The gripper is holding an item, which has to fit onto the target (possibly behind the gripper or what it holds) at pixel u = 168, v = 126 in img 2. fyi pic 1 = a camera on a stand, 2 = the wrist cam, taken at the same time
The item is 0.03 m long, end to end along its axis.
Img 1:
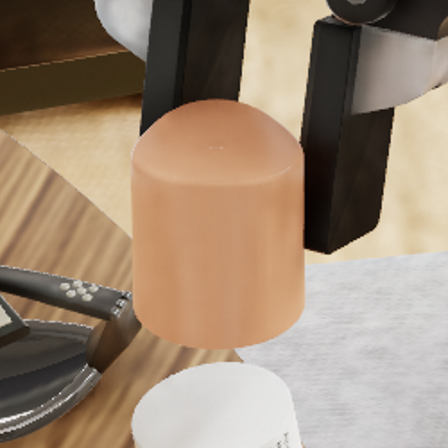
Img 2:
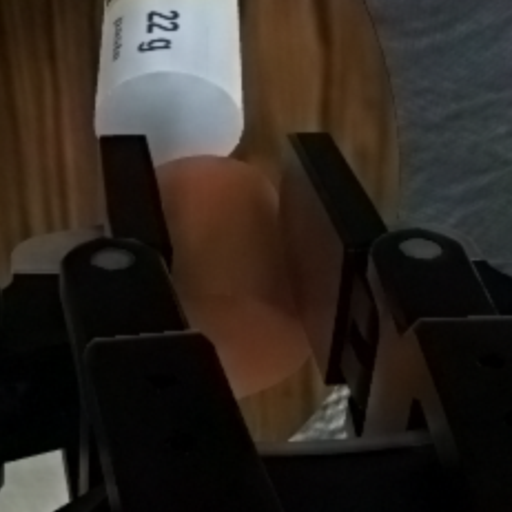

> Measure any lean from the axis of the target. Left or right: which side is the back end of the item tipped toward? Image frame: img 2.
Right

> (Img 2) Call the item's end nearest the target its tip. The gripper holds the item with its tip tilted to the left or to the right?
The tip is tilted to the left.

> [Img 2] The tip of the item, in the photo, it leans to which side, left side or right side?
left

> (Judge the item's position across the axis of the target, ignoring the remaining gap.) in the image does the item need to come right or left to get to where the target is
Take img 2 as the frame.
left

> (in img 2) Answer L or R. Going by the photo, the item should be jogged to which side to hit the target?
L

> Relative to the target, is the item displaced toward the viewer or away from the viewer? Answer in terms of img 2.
Toward the viewer

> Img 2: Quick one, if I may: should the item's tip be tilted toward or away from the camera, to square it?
Toward

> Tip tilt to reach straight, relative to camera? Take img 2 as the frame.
6° toward the camera.
